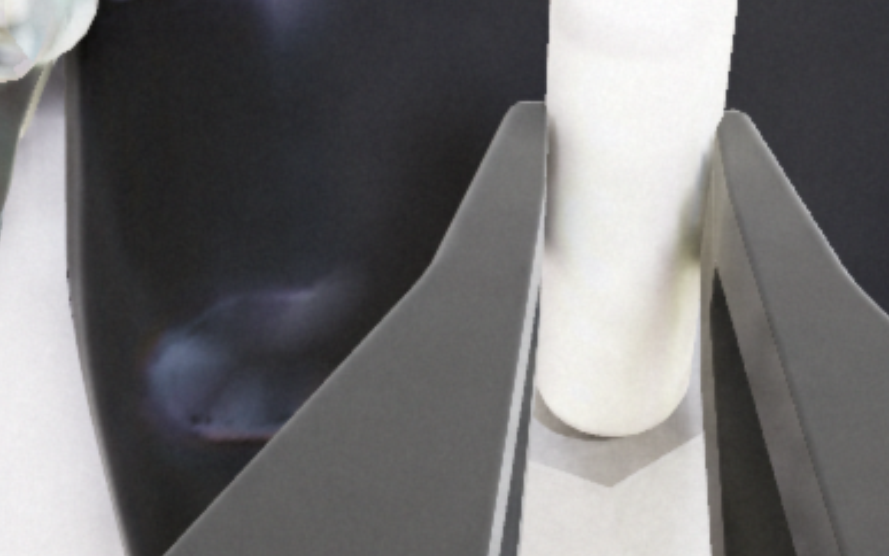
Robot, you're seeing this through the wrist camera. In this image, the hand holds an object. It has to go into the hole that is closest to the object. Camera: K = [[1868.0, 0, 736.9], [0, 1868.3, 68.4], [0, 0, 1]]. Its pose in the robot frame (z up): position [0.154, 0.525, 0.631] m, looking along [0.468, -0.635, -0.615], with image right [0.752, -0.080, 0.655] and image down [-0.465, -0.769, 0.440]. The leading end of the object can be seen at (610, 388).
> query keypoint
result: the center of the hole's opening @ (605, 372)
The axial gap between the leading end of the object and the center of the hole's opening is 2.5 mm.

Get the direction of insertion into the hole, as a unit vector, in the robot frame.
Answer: [0.00, -1.00, 0.00]

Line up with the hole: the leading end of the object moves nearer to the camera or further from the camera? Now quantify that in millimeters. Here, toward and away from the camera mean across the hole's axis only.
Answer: further, 4.6 mm

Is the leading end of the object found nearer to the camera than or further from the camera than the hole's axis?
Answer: nearer

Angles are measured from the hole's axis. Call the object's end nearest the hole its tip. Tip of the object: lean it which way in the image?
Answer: Right

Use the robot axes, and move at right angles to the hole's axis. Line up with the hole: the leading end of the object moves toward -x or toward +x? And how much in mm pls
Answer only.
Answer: +x, 2.2 mm

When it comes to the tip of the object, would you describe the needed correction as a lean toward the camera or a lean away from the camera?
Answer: Toward

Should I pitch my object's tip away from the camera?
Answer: No.

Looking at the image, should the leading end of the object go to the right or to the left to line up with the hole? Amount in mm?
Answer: left, 0.2 mm

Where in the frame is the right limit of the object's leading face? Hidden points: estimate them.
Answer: (678, 382)

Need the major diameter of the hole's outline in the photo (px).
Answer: 173 px

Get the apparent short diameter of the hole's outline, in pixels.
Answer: 129 px

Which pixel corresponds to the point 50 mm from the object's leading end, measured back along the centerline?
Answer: (642, 19)

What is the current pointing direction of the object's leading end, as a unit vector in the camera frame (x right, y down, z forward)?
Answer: [-0.10, 0.76, 0.64]

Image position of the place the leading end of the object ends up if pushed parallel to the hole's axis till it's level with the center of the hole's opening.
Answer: (613, 404)

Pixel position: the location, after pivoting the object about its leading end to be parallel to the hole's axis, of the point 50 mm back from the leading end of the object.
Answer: (541, 15)
